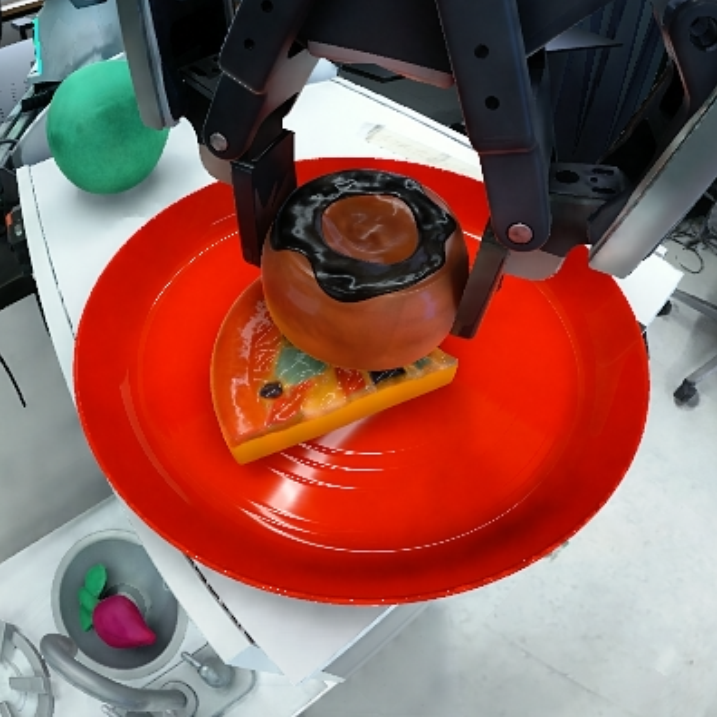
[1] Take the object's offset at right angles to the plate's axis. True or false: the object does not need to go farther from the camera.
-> False

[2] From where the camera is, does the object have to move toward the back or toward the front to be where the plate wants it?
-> back

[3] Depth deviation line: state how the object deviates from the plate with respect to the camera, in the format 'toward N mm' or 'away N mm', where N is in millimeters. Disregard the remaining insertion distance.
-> toward 2.0 mm

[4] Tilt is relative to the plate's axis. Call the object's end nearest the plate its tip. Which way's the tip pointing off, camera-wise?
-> Away from the camera.

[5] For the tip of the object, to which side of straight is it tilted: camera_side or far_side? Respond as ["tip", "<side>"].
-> ["tip", "far_side"]
